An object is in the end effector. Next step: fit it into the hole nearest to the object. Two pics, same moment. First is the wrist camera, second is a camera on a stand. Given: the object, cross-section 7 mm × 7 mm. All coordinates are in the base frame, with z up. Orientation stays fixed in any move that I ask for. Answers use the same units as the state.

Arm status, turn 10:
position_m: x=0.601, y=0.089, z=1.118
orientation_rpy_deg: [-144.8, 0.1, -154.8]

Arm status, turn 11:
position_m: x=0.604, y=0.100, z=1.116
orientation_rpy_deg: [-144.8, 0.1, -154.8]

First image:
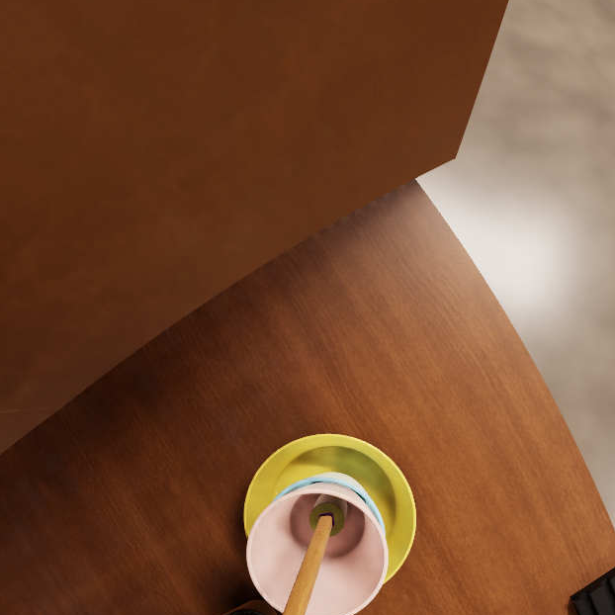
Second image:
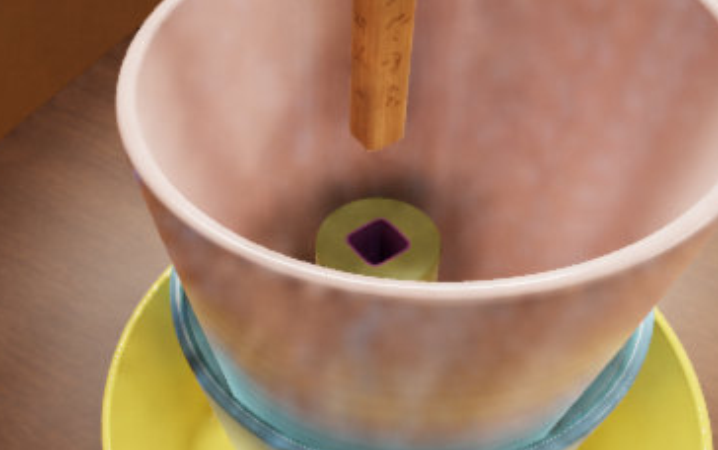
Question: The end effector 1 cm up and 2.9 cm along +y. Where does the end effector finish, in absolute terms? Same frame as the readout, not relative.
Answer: x=0.604, y=0.129, z=1.126
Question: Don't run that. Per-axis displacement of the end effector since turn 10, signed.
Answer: x=0.003, y=0.011, z=-0.002
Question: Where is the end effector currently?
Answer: x=0.604, y=0.100, z=1.116
